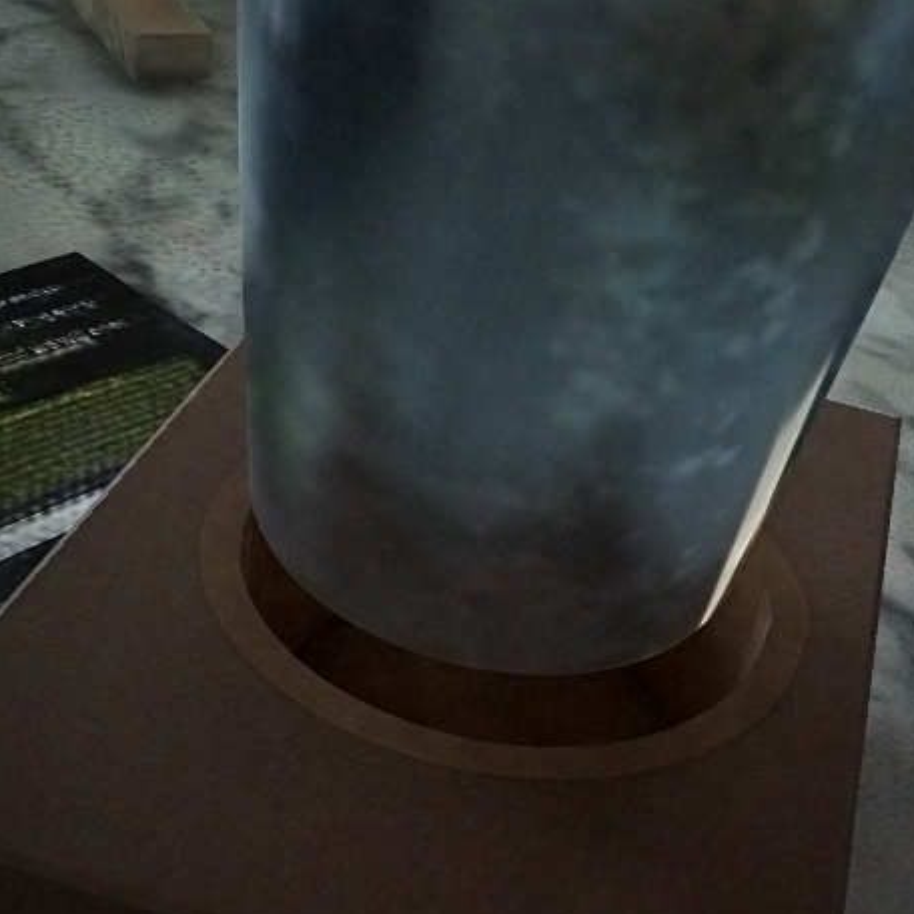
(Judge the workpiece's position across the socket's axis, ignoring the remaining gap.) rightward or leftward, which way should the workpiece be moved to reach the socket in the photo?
rightward
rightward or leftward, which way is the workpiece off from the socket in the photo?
leftward
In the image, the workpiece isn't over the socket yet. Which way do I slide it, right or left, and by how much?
Right, 2.5 mm
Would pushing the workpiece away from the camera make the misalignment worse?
No
